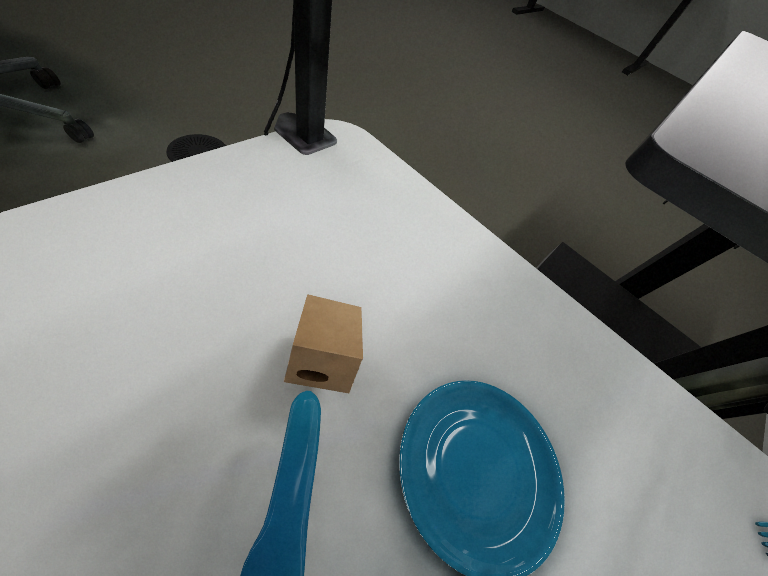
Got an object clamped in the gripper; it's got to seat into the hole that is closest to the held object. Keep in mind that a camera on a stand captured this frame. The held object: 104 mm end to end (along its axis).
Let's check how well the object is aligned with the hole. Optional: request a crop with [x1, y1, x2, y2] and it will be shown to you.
[230, 330, 420, 520]
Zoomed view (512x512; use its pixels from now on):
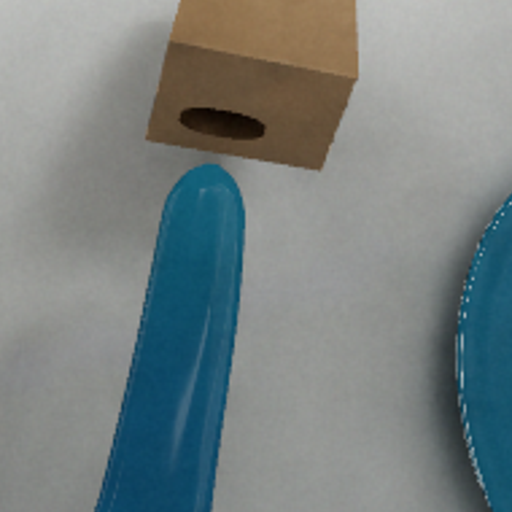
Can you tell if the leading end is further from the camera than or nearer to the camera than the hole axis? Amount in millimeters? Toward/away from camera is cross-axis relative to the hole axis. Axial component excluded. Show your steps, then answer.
Leading end at (211, 167), hole at (222, 124)
Gap along the axis ≈ 12.6 mm
Pushed straight in, it lands at (222, 108)
Its miss has a component of 15.0 px nearer to the camera
Scale that way ≈ 4.59 px/mm
Offset = 15.0 / 4.59 = 3.3 mm
So: 3.3 mm nearer
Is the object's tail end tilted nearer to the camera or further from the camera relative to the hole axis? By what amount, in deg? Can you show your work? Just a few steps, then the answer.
Leading end at (211, 167)
30 mm back along its center line: (177, 375)
If it were straight, that would be at (177, 362)
The difference has a component of 14.7 px further from the camera
At about 5.2 px/mm, that's 14.7 / 5.2 = 2.8 mm
Its tail end leans asin(2.8 / 30) = 5° that way, so its leading end points nearer to the camera
So: 5° further
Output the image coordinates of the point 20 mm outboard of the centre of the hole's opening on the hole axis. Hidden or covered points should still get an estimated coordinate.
(205, 223)
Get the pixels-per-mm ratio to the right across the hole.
6.1
